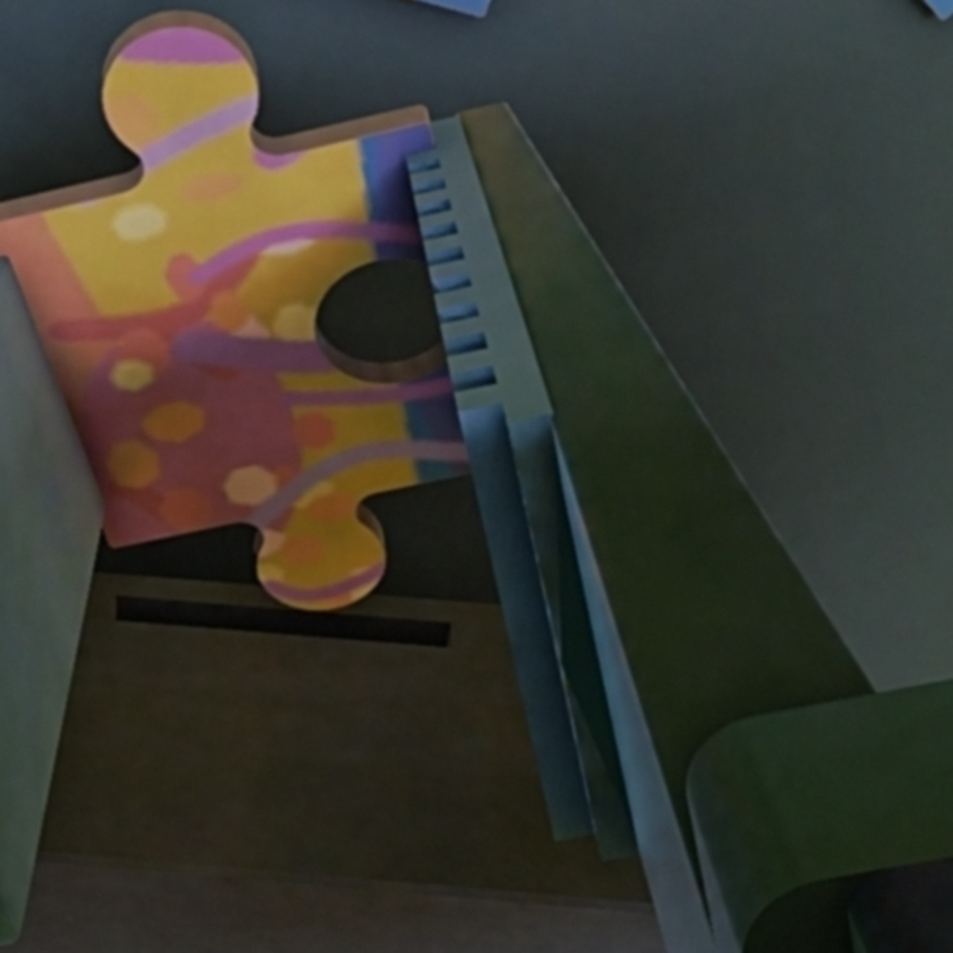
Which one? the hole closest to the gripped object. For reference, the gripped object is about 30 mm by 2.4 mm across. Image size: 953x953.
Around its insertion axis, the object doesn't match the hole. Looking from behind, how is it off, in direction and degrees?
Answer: Counter-clockwise by 6°
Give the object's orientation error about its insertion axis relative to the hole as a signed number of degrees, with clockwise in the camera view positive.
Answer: -6°
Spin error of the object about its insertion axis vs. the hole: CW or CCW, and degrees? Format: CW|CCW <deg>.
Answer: CCW 6
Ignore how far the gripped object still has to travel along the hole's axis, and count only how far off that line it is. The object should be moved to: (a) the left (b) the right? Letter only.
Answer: a
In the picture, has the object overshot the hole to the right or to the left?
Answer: It has overshot to the right.
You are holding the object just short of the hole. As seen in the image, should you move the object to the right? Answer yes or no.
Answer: No
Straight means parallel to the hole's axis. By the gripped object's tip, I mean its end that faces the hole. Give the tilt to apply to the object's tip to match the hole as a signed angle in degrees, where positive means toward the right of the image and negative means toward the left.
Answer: -17°
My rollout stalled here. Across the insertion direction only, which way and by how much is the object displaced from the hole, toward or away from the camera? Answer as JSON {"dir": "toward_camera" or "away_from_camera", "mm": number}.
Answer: {"dir": "toward_camera", "mm": 13.6}
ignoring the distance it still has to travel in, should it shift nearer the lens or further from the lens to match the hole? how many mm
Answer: further from the lens, 13.6 mm
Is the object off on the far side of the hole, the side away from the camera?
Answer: No
